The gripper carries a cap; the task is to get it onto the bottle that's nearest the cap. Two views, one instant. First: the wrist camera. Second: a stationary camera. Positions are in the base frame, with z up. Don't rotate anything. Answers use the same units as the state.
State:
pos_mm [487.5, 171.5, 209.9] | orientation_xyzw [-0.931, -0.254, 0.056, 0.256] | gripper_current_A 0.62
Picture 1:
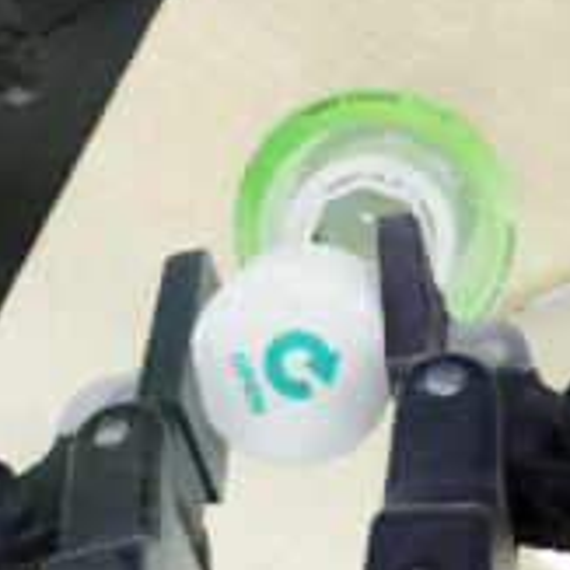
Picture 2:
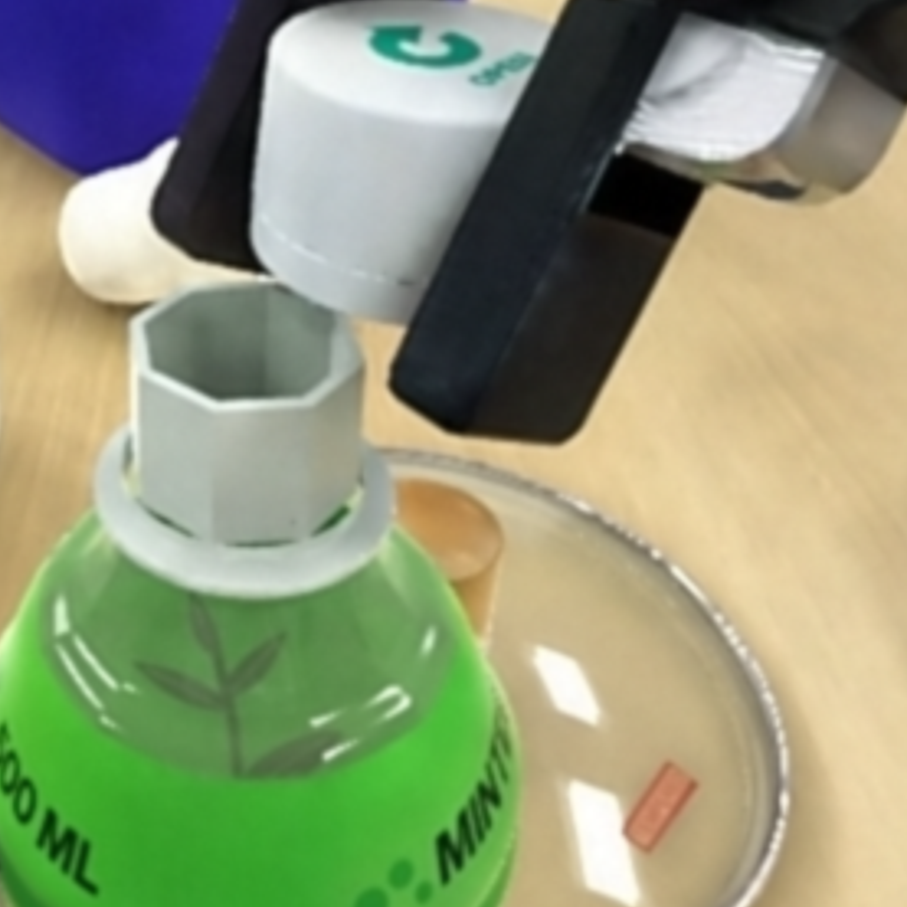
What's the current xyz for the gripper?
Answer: [487.5, 171.5, 209.9]
